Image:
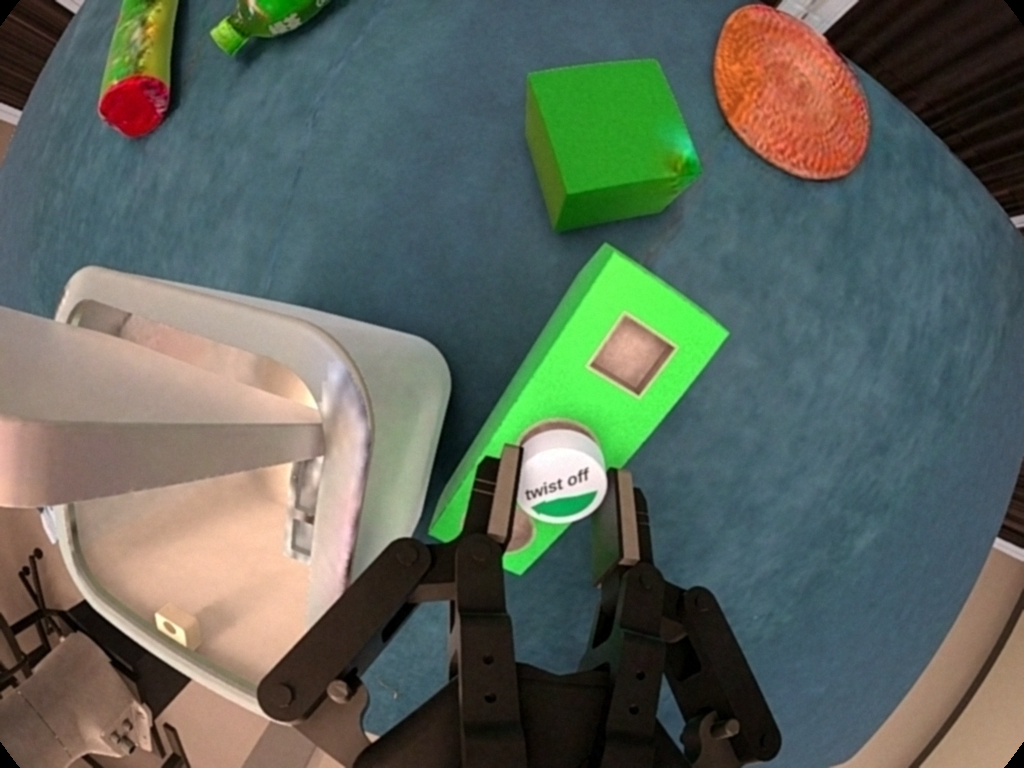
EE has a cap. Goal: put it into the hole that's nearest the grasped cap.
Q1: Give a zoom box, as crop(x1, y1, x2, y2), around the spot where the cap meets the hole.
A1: crop(430, 310, 670, 550)
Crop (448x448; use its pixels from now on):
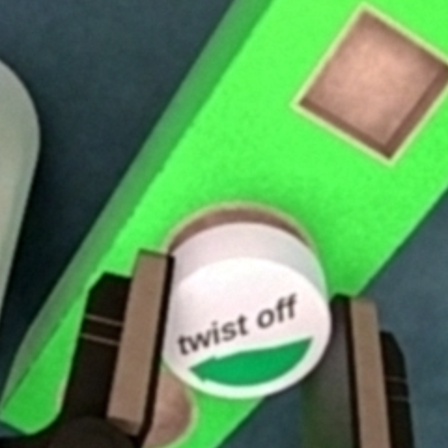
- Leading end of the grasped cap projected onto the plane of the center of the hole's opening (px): (240, 223)
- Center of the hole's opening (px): (238, 272)
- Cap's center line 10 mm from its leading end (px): (243, 327)
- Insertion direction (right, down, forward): [0.09, -0.43, 0.90]

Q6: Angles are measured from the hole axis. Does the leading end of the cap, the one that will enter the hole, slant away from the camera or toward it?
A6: away
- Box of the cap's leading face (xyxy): [155, 222, 325, 361]
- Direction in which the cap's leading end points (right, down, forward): [0.05, -0.40, 0.92]

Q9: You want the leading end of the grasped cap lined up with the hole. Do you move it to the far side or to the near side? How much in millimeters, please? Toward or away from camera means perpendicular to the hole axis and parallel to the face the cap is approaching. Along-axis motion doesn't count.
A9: Far side, 13.1 mm

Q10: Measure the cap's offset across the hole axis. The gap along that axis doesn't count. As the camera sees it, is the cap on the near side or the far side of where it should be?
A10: the near side
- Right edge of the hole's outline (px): (312, 271)
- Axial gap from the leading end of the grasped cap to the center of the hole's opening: 26.8 mm

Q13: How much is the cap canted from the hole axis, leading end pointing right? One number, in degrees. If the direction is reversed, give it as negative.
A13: -2.5

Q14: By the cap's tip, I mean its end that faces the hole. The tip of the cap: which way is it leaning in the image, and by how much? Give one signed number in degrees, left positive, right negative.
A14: 2.5°
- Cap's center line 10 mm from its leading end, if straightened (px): (240, 328)
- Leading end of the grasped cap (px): (240, 296)
